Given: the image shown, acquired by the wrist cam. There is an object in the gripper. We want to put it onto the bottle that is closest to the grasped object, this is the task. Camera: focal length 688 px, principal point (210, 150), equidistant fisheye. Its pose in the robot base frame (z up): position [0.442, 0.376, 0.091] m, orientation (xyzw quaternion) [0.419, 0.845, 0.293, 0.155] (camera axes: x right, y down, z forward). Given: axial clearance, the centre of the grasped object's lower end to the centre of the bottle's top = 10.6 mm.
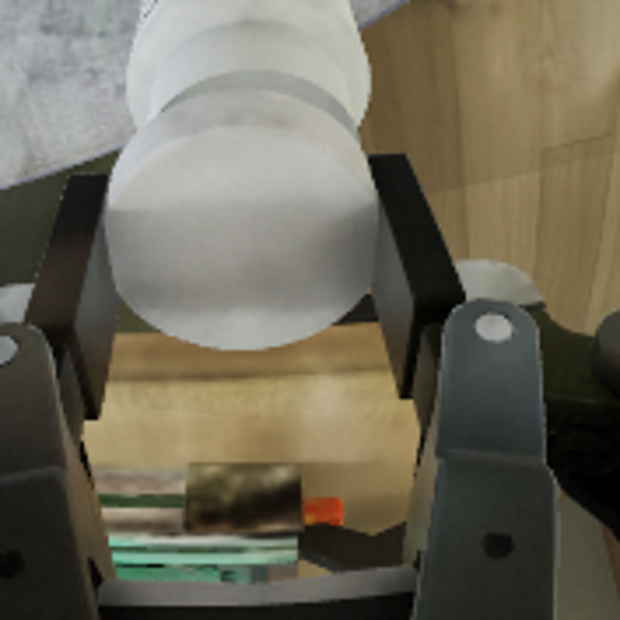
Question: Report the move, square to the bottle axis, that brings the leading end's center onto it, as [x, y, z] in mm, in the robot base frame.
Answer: [-2.7, 0.7, 0.0]
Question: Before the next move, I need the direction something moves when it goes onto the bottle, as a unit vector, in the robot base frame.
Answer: [0.00, 0.00, -1.00]
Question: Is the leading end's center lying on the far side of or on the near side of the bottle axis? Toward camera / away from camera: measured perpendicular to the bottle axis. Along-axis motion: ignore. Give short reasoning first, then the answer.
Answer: Leading end at (241, 208), bottle at (252, 162)
Gap along the axis ≈ 10.6 mm
Pushed straight on, it lands at (240, 169)
Its miss has a component of 6.8 px to the far side
Scale that way ≈ 4.11 px/mm
Offset = 6.8 / 4.11 = 1.7 mm
=> far side
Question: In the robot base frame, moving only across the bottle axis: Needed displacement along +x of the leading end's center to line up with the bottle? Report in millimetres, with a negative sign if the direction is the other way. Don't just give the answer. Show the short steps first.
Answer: Move right ≈ 2.3 mm, along [-0.65, 0.76, 0.00]
Move to the far side ≈ -1.6 mm, along [0.76, 0.65, 0.00]
x: 2.3 × -0.65 + -1.6 × 0.76 = -2.7 mm
=> -2.7
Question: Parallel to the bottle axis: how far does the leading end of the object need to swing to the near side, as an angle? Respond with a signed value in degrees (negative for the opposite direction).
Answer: 8
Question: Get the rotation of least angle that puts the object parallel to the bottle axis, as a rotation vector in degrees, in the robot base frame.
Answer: [-5, 6, 0]
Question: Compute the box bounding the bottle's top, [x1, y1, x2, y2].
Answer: [144, 70, 361, 237]
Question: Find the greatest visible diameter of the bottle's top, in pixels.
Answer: 218 px
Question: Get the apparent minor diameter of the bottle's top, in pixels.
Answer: 167 px
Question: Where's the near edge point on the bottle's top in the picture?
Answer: (249, 68)
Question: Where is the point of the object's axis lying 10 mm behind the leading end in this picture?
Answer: (242, 244)
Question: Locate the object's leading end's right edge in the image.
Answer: (374, 203)
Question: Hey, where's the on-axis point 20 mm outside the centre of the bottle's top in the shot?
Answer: (256, 240)
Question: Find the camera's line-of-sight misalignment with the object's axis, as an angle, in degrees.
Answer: 36°
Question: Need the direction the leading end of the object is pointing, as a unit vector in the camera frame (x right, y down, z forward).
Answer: [0.02, -0.52, 0.86]
